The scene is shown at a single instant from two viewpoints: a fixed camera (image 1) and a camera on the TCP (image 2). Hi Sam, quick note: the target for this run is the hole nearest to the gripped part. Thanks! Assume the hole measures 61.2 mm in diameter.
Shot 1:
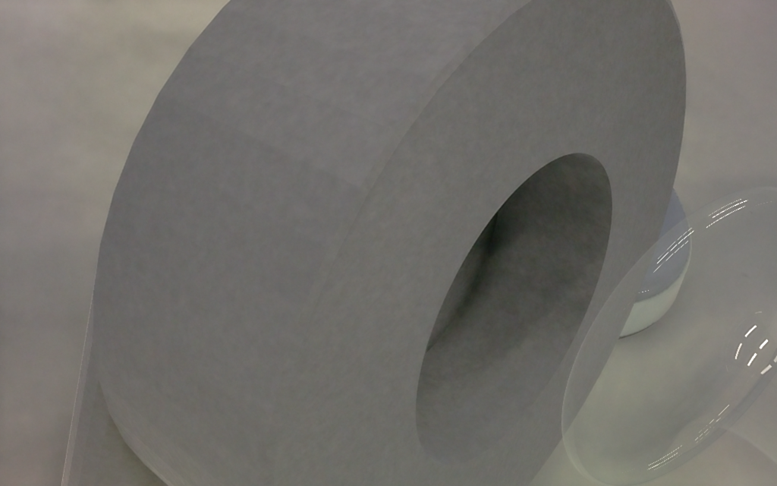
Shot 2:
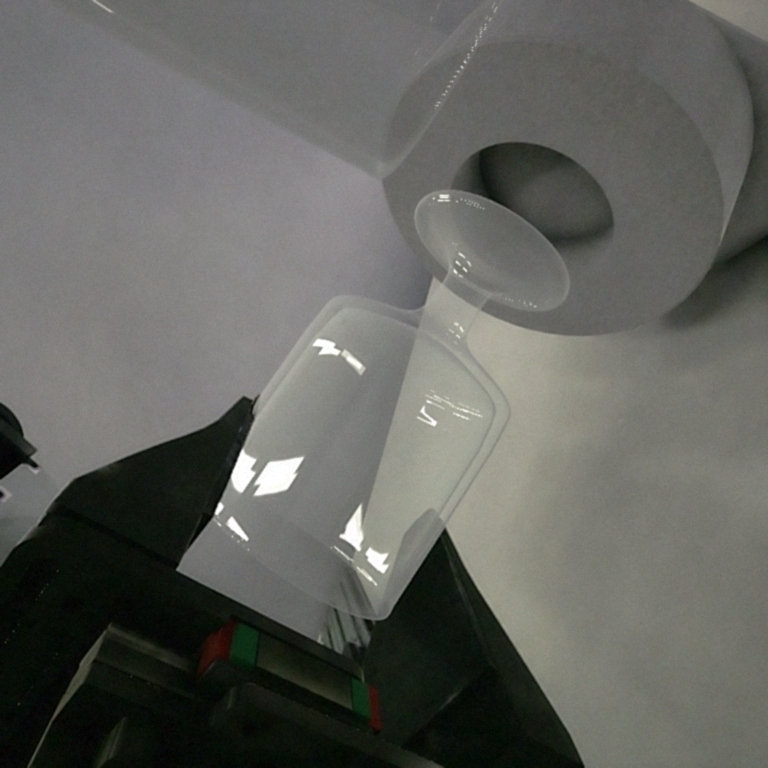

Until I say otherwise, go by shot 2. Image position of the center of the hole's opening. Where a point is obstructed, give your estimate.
[525, 220]

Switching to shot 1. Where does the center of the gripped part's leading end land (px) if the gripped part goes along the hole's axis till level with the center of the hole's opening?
[550, 274]

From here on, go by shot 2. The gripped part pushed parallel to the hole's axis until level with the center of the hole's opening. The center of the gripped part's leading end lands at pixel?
[523, 199]

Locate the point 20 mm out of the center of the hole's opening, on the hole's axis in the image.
[503, 257]

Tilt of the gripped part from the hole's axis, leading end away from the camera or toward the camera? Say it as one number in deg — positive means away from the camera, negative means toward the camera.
-17

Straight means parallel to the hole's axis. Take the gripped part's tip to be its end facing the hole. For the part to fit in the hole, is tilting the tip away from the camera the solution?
Yes

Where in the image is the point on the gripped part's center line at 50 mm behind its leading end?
[409, 374]

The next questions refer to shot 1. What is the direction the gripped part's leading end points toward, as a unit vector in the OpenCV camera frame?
[-0.53, -0.46, 0.72]

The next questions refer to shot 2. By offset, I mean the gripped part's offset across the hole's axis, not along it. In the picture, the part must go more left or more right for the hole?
More right

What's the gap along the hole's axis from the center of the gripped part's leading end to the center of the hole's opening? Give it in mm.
26 mm

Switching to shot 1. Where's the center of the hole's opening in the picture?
[524, 314]

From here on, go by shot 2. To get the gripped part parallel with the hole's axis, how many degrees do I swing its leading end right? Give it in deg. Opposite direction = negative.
-2

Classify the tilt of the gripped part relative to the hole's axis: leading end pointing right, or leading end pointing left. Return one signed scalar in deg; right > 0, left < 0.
2

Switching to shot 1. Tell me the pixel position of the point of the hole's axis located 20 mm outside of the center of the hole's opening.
[624, 365]

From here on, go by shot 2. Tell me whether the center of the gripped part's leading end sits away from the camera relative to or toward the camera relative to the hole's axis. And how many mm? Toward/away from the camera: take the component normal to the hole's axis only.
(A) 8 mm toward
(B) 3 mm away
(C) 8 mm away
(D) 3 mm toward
A

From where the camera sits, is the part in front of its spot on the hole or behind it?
in front

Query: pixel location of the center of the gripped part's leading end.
[492, 249]

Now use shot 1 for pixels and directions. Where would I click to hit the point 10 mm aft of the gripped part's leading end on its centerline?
[736, 372]

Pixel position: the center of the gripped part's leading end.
[686, 337]

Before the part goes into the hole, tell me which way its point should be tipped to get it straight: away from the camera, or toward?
Toward

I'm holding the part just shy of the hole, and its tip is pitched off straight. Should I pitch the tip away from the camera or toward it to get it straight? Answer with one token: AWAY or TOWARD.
TOWARD
